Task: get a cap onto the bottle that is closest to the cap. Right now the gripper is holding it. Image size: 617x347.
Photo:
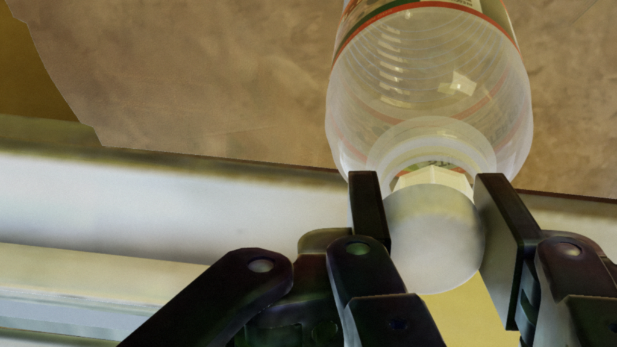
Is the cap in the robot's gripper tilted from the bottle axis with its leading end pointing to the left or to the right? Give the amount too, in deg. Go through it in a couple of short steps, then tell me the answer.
Leading end at [423, 228]
10 mm back along its center line: [428, 254]
If it were straight, that would be at [424, 255]
The difference has a component of 4.1 px to the right
At about 4.21 px/mm, that's 4.1 / 4.21 = 1.0 mm
Its rear end leans asin(1.0 / 10) = 6° that way, so its leading end points to the left
Answer: 6 deg left
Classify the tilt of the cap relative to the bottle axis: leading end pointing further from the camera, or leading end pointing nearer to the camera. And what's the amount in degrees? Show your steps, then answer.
If it were straight, the cap would be seen about 41° from end-on
It's seen about 39° from end-on
Its rear end leans 41 - 39 = 2° nearer to the camera, so its leading end points further from the camera
Answer: 2 deg further
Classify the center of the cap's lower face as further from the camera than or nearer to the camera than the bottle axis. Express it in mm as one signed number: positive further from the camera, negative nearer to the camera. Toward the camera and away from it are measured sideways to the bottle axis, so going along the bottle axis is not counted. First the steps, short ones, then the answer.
Leading end at [423, 228], bottle at [433, 217]
Gap along the axis ≈ 3.7 mm
Pushed straight on, it lands at [422, 218]
Its miss has a component of 0.8 px further from the camera
Scale that way ≈ 2.98 px/mm
Offset = 0.8 / 2.98 = 0.3 mm
Answer: 0.3
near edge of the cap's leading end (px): [420, 182]
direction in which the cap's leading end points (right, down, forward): [0.01, -0.56, 0.83]
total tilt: 6 deg
